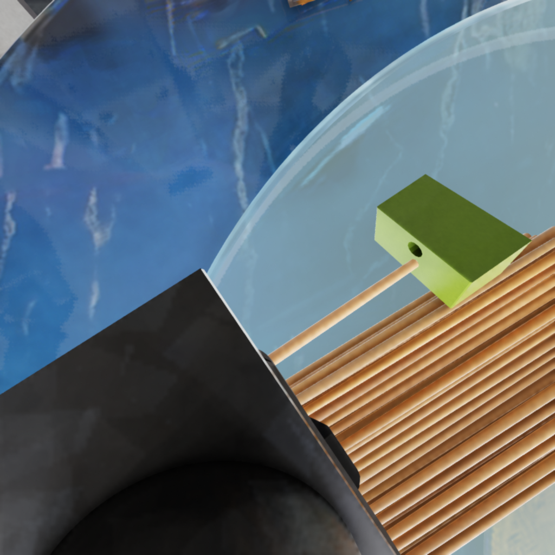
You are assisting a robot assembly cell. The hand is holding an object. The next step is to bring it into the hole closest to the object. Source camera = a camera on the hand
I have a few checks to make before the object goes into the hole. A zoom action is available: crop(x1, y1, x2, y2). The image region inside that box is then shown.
crop(390, 180, 520, 310)
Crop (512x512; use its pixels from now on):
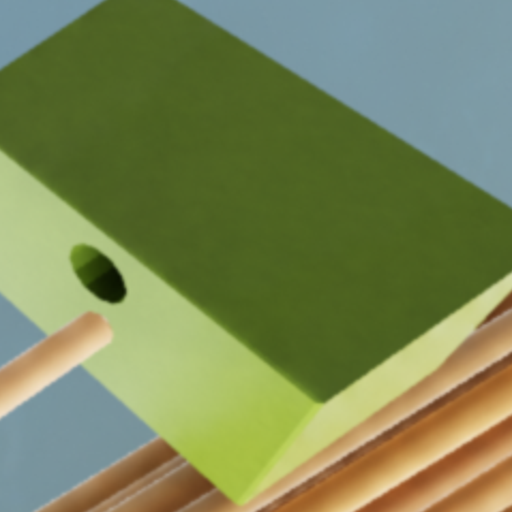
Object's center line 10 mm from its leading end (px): (43, 363)
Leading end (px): (102, 323)
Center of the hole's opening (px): (97, 274)
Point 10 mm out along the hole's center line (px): (45, 309)
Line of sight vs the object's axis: 63 deg
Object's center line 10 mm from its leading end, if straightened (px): (43, 364)
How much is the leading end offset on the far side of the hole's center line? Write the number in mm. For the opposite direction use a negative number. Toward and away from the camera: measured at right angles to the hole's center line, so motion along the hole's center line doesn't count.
-17.8
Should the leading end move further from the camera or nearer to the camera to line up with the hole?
Further
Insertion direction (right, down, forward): [0.83, -0.56, 0.05]
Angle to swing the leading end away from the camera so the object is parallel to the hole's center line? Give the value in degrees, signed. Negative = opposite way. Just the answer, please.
0
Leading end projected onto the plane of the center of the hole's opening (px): (180, 269)
